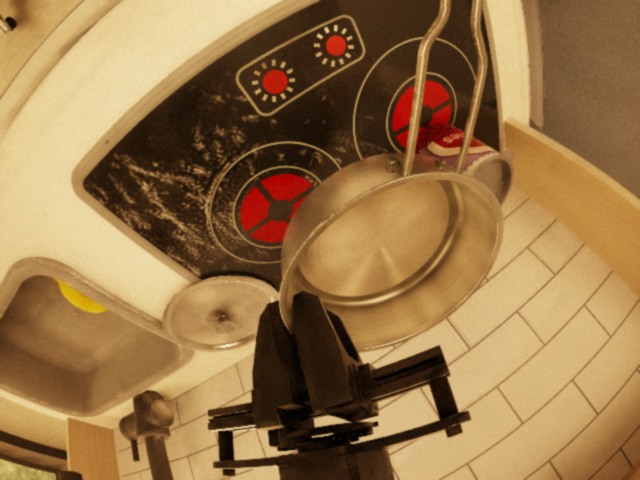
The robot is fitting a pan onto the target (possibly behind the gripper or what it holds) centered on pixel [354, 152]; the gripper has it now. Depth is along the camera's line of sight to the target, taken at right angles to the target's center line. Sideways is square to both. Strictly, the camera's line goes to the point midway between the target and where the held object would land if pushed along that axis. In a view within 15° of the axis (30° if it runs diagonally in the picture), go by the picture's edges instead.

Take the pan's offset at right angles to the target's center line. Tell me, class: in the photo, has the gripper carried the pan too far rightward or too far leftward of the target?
It has carried it too far leftward.
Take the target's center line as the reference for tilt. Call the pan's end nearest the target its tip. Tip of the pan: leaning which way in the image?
Right
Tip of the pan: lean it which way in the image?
Left
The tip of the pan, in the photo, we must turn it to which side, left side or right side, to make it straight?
left
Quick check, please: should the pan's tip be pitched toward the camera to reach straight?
Yes
